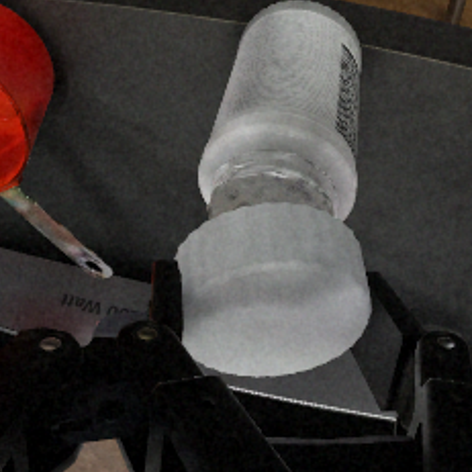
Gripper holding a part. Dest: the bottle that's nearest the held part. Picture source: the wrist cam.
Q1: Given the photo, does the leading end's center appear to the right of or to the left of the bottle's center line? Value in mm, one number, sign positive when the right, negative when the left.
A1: 2
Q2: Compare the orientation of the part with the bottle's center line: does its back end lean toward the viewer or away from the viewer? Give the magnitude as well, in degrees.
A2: Toward, 2.2°
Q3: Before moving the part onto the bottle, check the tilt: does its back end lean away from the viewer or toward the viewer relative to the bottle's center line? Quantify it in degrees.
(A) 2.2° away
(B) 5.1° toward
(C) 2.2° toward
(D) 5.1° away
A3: C
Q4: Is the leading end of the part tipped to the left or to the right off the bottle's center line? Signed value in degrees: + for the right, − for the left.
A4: -14.1
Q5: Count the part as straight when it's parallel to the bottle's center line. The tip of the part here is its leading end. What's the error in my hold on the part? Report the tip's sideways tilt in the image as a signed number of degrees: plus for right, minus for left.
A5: -14.1°
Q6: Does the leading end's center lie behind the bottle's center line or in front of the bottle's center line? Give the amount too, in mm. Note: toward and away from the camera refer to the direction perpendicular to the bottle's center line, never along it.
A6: In front, 12 mm
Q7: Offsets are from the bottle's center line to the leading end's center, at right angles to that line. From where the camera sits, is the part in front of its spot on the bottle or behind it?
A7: in front
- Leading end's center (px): (267, 269)
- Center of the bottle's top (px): (269, 220)
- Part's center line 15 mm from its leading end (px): (272, 315)
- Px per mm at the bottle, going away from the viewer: 2.2
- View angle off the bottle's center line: 47.4°
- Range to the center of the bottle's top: 19.8 cm
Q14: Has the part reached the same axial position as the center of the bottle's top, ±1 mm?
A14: No
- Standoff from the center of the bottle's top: 29 mm
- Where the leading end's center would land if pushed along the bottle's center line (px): (281, 195)
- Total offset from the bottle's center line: 12 mm
